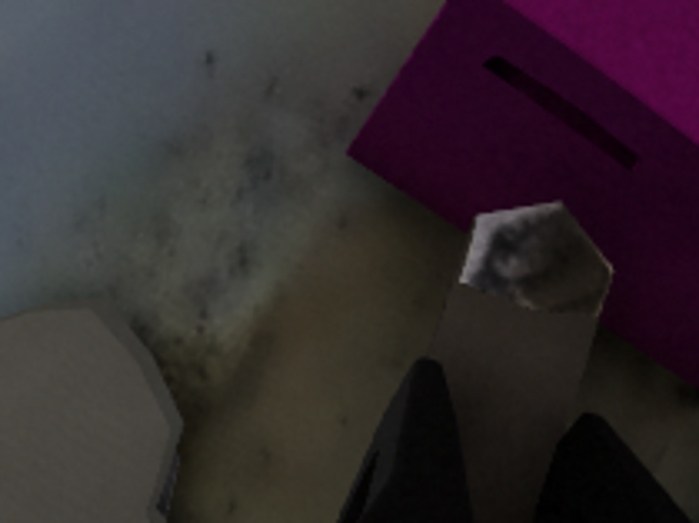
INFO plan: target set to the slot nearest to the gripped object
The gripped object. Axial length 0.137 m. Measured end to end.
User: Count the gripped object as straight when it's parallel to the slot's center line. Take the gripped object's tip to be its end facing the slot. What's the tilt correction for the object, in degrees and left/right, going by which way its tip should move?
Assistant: 11° right
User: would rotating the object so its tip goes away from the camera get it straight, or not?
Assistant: yes
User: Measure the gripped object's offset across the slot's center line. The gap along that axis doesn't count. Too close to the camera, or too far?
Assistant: Too far.
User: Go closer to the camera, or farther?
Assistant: Closer.
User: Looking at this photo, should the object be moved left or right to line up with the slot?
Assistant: It should be moved left.
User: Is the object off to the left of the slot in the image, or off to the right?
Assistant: It's off to the right.
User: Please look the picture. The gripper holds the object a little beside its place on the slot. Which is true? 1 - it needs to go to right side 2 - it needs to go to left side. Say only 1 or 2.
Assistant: 2
